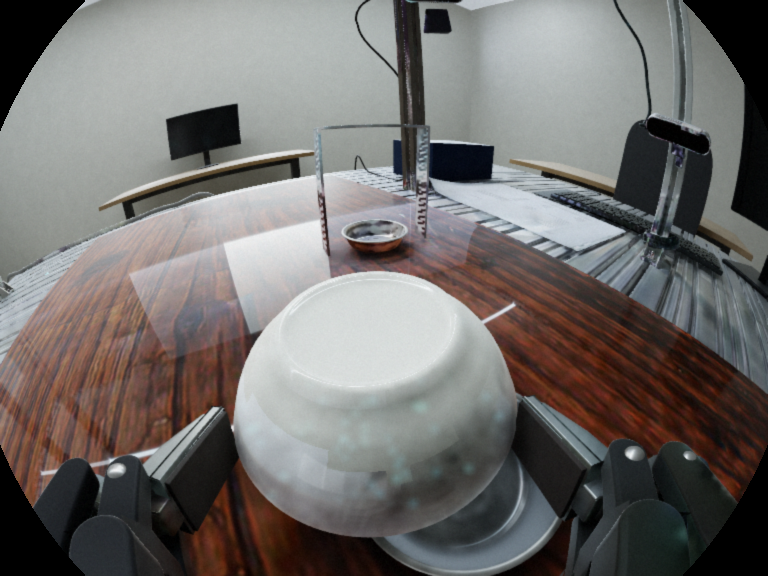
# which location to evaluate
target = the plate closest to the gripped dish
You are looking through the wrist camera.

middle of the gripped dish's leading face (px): (373, 390)
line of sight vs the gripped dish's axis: 38°
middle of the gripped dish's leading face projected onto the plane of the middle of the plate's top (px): (374, 405)
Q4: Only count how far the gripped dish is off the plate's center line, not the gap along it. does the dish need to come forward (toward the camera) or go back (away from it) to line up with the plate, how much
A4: forward, 18.6 mm
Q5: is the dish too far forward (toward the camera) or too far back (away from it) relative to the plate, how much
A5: too far back, 18.6 mm
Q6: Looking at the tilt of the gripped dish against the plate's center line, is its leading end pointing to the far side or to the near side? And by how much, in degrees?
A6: 0°
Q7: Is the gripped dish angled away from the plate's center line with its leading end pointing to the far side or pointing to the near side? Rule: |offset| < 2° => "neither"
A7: neither
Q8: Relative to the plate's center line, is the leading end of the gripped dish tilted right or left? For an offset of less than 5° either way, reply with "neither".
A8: neither
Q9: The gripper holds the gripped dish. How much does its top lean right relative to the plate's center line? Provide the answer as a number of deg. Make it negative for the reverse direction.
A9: -2
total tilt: 2°
